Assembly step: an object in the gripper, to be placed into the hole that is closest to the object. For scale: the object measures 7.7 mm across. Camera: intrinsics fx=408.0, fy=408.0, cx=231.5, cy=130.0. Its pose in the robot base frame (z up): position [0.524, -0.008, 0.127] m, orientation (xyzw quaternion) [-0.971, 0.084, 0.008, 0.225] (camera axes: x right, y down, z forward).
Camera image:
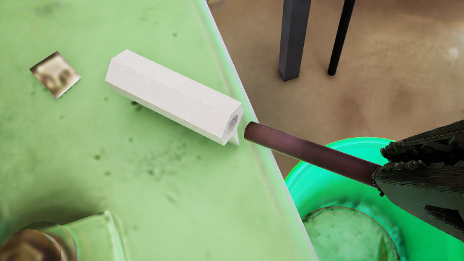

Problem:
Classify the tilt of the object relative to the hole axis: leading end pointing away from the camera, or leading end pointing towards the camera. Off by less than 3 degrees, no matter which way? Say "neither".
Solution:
Away

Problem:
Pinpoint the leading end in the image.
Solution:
(249, 130)

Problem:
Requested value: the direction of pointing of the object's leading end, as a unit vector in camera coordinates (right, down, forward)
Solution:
[-0.83, -0.30, 0.46]

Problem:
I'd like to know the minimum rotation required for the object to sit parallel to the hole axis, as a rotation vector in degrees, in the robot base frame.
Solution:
[9, 11, 0]

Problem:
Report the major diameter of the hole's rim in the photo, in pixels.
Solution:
22 px

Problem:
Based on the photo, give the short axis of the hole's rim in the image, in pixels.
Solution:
6 px

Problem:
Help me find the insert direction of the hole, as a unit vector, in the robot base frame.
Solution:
[-0.78, 0.62, 0.00]

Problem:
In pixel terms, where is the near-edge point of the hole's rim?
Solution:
(230, 123)

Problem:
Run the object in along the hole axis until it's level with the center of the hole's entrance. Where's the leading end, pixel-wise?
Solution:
(232, 122)

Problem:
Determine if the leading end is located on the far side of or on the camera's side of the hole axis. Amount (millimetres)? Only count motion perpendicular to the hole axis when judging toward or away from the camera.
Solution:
Camera's side, 2 mm

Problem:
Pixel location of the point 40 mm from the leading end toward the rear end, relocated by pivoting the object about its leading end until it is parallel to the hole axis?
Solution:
(348, 178)

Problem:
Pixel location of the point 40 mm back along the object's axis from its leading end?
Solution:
(350, 167)

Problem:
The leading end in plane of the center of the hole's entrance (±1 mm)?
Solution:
No

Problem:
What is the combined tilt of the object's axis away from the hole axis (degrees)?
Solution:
13.8 degrees
